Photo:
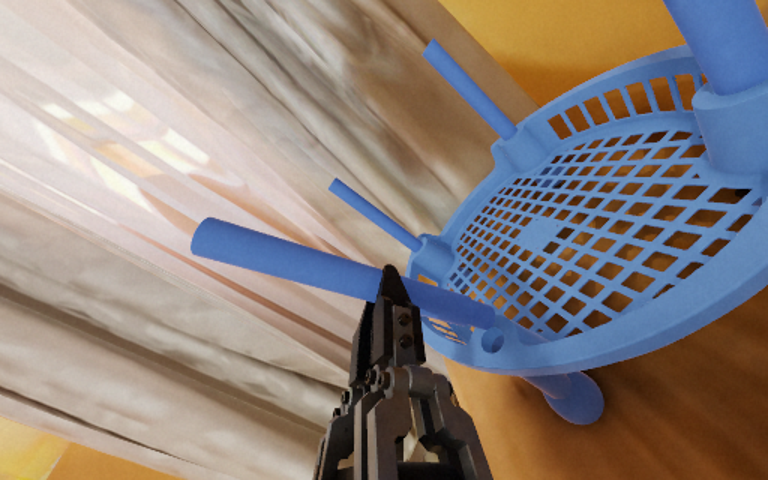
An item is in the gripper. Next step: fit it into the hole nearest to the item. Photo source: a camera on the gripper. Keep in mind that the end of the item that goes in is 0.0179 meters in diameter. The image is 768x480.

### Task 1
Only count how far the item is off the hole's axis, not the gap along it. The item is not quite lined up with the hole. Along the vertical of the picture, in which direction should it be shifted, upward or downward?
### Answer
Downward
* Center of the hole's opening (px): (491,340)
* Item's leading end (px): (486,317)
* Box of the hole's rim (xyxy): [481, 327, 503, 353]
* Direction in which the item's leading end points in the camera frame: [0.91, 0.32, 0.26]
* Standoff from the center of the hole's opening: 12 mm
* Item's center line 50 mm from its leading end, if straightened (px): (436,281)
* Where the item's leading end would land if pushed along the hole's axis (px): (497,324)
